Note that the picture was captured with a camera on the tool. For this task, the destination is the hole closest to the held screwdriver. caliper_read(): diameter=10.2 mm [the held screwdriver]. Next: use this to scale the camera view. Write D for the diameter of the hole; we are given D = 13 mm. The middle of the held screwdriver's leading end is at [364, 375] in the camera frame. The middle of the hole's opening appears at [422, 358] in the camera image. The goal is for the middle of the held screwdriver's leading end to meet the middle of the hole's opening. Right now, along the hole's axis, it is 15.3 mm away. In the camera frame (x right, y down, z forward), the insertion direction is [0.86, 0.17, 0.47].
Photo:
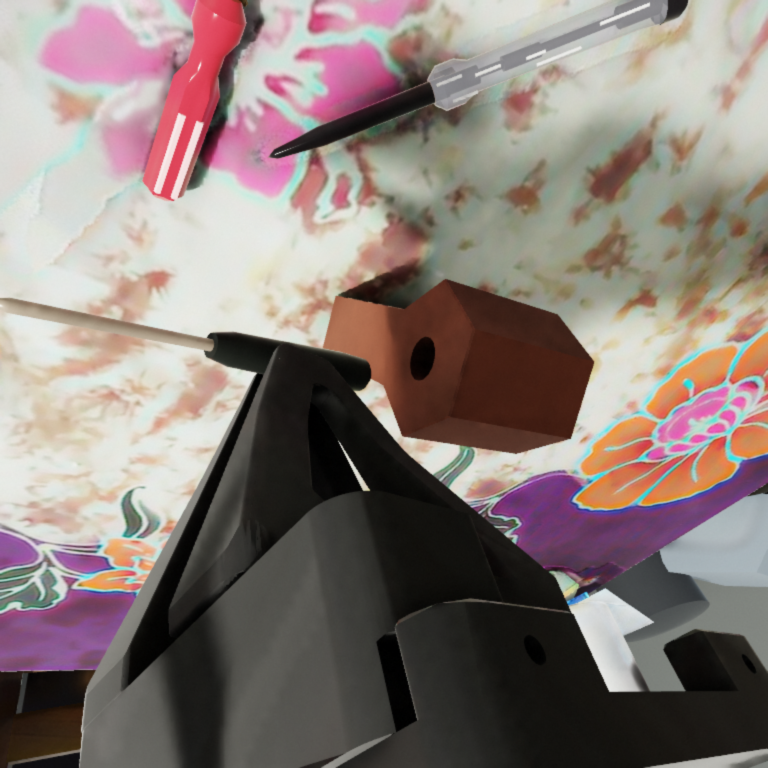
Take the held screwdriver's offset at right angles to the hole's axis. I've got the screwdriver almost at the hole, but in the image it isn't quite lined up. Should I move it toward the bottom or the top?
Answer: top

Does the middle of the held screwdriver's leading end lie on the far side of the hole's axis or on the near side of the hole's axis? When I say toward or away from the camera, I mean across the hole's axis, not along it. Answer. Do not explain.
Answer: Far side

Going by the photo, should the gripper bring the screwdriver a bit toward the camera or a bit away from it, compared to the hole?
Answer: A bit toward the camera, 4.1 mm.

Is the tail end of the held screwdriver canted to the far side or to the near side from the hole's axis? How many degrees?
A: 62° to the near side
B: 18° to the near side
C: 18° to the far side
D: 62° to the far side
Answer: B

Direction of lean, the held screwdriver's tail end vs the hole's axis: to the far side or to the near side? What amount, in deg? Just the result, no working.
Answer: 18° to the near side

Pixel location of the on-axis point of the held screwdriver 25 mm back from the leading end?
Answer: [294, 361]

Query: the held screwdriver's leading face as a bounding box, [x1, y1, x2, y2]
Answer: [353, 360, 374, 390]

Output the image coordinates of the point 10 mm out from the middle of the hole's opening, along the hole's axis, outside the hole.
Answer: [392, 351]

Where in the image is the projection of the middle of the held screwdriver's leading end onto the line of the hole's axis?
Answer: [376, 348]

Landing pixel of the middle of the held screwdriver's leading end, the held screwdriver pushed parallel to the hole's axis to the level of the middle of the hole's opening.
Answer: [409, 384]
